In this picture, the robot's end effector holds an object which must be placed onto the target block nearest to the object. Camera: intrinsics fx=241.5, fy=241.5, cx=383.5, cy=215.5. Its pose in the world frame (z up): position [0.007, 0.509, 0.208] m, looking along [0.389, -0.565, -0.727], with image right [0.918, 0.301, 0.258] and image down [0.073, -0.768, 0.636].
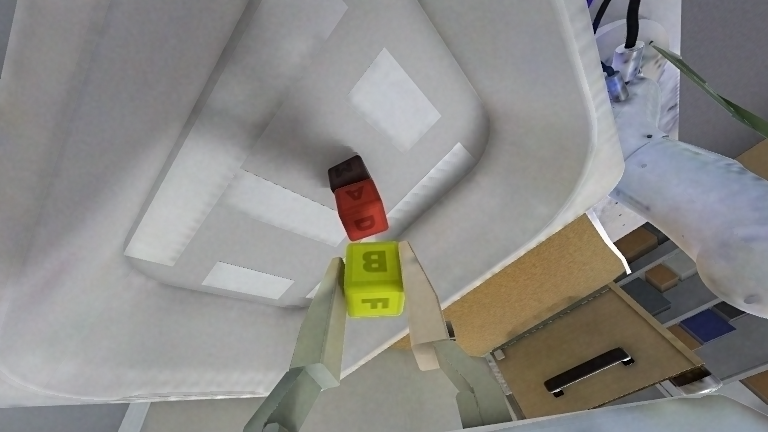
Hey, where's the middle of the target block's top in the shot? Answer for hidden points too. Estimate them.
(365, 223)
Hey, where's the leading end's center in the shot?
(373, 257)
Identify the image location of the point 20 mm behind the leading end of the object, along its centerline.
(374, 282)
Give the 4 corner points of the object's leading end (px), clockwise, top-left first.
(347, 241), (399, 239), (396, 270), (350, 272)
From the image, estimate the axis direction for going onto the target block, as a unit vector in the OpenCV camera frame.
[-0.26, -0.64, 0.73]
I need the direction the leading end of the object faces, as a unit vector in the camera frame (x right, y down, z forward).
[-0.07, -0.66, 0.75]
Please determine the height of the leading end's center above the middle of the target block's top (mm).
33.3 mm
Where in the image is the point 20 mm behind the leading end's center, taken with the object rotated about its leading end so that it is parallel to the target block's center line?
(380, 281)
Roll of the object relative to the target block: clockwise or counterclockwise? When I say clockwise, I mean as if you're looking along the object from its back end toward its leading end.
clockwise
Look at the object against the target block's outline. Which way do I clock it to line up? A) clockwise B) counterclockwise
B
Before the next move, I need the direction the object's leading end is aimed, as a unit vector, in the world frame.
[0.18, 0.06, -0.98]
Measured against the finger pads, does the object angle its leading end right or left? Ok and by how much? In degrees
right, 0.5 degrees
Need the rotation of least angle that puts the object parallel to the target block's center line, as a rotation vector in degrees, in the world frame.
[-4, 10, 0]
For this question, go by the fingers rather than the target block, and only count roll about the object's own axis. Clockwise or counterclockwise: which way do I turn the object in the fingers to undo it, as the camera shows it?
counterclockwise
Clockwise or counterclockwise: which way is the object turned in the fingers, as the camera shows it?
clockwise
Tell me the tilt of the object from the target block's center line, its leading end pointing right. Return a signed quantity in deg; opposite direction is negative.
10.7
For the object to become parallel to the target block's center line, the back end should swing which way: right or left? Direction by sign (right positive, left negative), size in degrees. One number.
10.7
